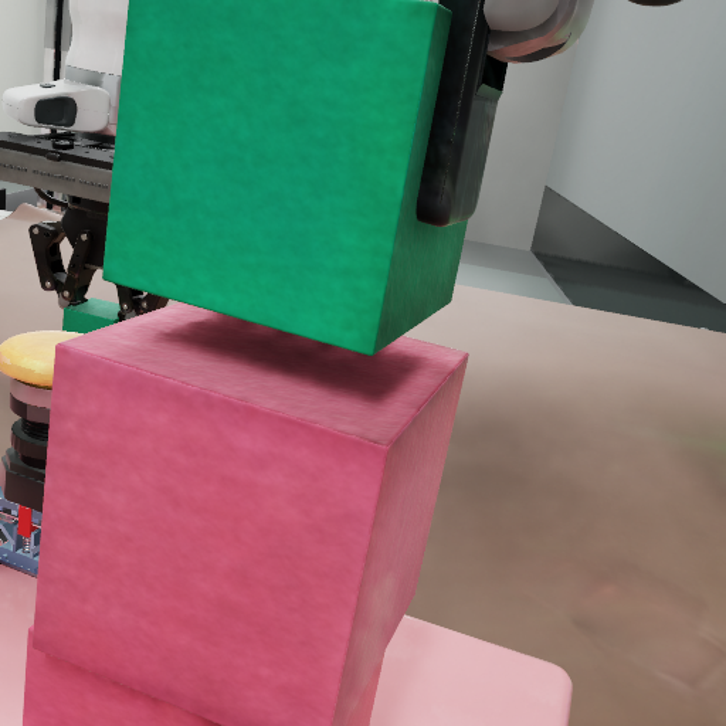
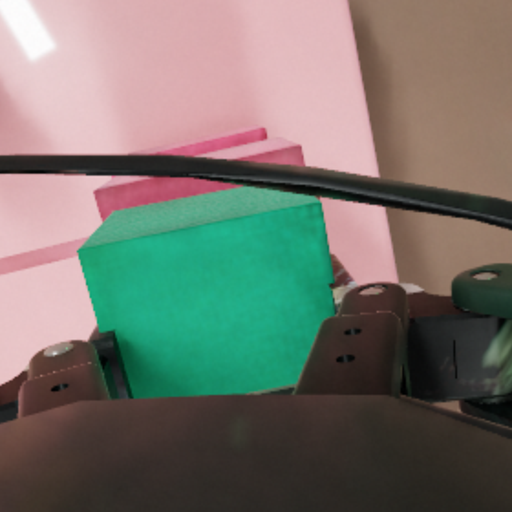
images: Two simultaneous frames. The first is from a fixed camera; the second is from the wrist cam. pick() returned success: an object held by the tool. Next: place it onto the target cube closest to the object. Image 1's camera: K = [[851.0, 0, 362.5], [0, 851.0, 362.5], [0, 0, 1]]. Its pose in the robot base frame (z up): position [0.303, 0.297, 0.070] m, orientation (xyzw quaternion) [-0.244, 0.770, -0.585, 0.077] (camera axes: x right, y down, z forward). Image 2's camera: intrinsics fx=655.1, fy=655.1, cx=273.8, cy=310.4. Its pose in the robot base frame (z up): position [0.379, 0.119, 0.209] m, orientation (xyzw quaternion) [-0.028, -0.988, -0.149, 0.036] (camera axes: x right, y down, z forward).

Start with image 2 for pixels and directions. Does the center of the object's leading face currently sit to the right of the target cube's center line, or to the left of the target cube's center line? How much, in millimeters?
0.0 mm
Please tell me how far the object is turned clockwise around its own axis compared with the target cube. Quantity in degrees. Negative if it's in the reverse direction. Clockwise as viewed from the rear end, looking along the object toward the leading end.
1.8
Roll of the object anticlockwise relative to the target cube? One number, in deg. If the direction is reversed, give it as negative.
-1.8
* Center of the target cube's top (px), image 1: (285, 347)
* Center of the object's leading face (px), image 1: (293, 293)
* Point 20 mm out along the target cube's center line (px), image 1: (300, 243)
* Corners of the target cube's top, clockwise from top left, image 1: (46, 343), (220, 286), (471, 349), (388, 443)
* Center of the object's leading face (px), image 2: (222, 279)
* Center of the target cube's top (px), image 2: (222, 270)
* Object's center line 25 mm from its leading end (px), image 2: (223, 305)
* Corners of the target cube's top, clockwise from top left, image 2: (91, 190), (302, 143), (340, 342), (148, 386)
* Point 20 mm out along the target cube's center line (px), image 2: (222, 288)
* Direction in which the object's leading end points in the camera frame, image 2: [-0.09, -0.29, 0.95]
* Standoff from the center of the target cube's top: 10.7 mm
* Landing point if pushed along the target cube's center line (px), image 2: (222, 270)
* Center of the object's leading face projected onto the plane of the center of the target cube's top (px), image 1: (285, 347)
